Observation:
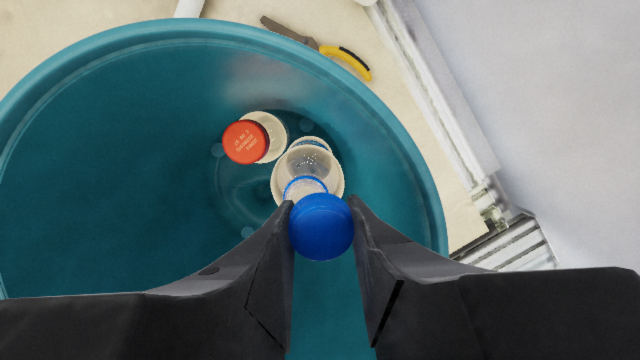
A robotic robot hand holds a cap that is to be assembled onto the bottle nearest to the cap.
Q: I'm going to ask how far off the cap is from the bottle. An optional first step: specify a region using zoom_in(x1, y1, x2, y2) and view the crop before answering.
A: zoom_in(250, 140, 370, 260)
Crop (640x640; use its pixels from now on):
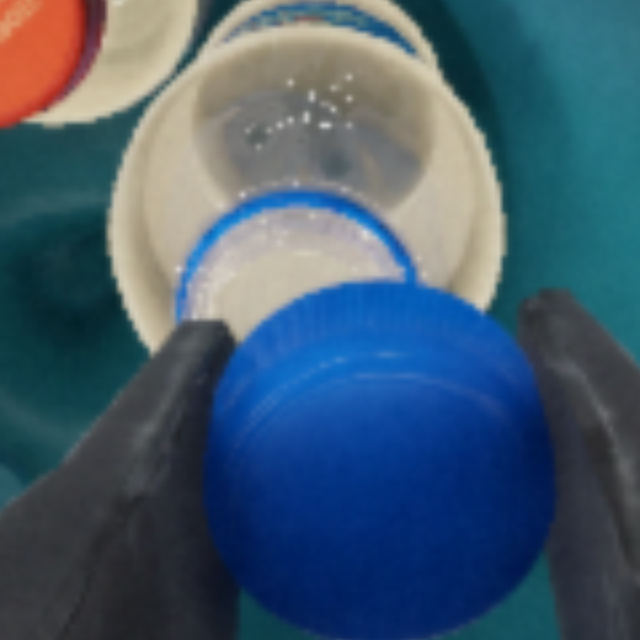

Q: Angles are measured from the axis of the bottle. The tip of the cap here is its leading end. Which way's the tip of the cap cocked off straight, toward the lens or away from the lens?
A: Toward

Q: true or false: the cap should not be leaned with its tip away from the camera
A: false

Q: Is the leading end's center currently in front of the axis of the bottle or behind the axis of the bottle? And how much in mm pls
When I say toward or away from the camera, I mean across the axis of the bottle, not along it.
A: In front, 2.2 mm

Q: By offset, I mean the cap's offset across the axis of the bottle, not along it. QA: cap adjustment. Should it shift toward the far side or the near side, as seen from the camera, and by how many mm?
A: Far side, 2.2 mm

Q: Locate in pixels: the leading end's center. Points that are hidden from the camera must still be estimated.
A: [377, 432]

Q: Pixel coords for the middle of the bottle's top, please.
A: [296, 342]

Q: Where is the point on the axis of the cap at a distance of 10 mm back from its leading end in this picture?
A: [380, 488]

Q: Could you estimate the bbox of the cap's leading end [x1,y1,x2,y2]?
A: [211, 278, 544, 575]

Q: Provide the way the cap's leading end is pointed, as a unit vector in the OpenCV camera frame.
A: [-0.02, -0.34, 0.94]

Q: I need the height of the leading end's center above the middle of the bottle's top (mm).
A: 35.8 mm

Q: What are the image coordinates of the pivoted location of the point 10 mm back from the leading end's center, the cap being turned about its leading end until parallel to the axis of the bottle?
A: [381, 473]

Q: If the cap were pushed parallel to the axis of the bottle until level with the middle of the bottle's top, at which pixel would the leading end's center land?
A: [369, 324]
